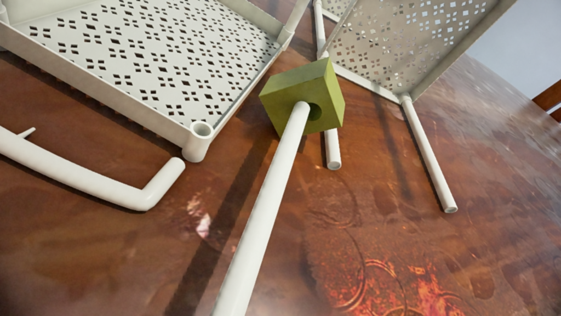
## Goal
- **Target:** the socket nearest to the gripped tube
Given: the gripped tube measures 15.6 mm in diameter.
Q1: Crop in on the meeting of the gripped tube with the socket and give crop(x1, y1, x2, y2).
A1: crop(230, 50, 330, 150)
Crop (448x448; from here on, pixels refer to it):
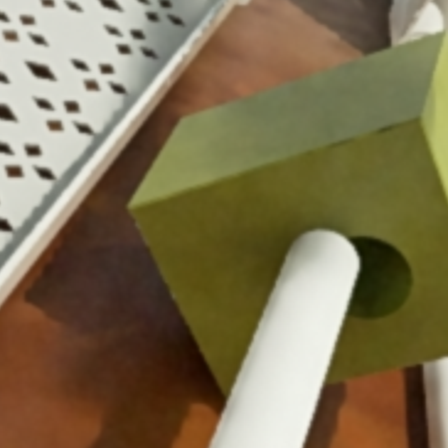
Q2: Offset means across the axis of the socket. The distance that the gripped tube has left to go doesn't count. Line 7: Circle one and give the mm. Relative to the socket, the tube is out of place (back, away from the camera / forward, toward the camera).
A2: Forward, toward the camera, 2.3 mm
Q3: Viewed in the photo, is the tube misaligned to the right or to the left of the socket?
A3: Left
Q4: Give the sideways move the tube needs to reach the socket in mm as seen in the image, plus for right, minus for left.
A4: +9.9 mm
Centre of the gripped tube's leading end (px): (323, 261)
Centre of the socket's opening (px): (365, 278)
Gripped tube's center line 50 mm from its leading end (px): (275, 393)
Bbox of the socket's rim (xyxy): [318, 236, 412, 318]
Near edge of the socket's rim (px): (378, 238)
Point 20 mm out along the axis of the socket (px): (350, 328)
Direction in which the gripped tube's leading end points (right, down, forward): [0.24, -0.63, 0.74]
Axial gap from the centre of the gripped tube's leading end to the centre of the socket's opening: 2.2 mm
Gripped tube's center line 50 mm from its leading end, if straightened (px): (275, 396)
